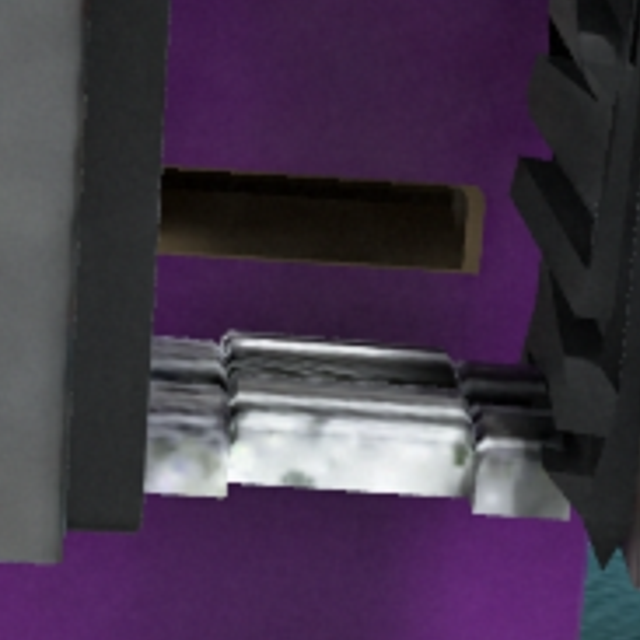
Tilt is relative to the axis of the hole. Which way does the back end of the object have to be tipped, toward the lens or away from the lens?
Away from the lens

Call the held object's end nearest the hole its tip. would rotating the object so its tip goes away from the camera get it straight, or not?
no

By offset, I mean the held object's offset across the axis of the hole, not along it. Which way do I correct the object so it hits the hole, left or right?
left

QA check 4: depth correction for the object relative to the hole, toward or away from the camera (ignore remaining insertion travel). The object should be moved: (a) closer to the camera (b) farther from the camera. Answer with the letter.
b

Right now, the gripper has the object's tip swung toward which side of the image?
Left

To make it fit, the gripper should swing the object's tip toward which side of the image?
Right
